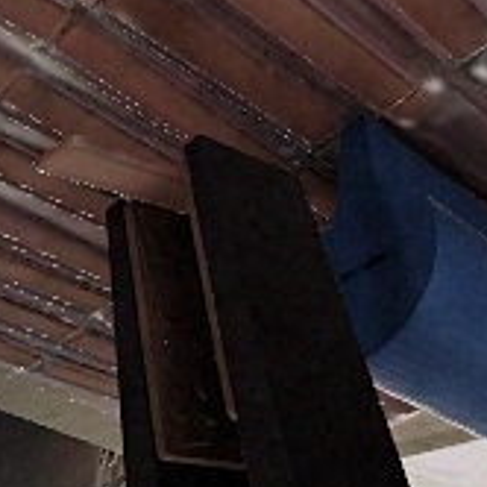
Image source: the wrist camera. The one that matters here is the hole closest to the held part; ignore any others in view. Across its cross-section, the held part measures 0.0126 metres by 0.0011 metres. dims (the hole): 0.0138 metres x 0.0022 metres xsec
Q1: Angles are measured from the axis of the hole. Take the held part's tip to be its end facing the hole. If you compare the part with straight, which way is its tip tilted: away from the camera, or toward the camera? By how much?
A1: Away from the camera, 15 degrees
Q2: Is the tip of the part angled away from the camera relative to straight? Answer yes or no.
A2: yes
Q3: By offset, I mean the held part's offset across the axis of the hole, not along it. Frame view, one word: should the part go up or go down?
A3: down
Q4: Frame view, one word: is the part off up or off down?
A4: up
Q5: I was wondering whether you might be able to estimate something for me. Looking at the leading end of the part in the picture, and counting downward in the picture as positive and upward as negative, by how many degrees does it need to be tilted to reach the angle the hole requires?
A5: +9°
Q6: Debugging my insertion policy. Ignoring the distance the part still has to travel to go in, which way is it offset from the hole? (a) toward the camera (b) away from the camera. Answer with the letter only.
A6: b
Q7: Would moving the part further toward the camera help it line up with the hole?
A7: Yes
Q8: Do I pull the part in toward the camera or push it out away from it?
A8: Pull it in toward the camera, 4 mm.
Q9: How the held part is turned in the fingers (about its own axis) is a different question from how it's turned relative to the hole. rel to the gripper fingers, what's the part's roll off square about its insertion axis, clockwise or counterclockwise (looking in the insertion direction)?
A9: clockwise
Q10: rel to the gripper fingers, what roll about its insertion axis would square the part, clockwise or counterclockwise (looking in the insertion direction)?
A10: counterclockwise
